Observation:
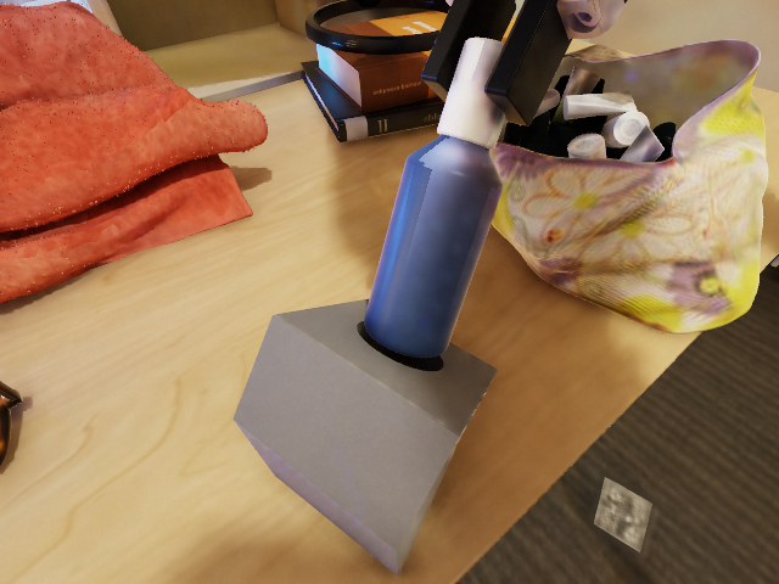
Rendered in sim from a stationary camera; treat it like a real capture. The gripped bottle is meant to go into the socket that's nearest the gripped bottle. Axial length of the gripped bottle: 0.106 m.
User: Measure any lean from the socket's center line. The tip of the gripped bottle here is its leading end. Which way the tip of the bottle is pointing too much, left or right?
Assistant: It points too much to the right.

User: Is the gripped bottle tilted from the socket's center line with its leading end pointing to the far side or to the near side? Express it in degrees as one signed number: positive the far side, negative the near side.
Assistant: 8

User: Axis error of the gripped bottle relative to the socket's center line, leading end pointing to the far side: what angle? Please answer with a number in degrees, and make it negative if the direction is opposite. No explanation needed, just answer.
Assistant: 8
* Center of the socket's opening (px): (400,344)
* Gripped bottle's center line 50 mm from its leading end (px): (443,219)
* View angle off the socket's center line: 71 degrees
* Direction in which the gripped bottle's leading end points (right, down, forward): [-0.27, 0.90, 0.35]
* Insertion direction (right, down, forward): [-0.40, 0.89, 0.23]
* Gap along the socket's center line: 4 mm
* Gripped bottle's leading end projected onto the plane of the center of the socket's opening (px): (400,344)
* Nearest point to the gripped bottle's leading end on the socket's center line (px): (404,336)
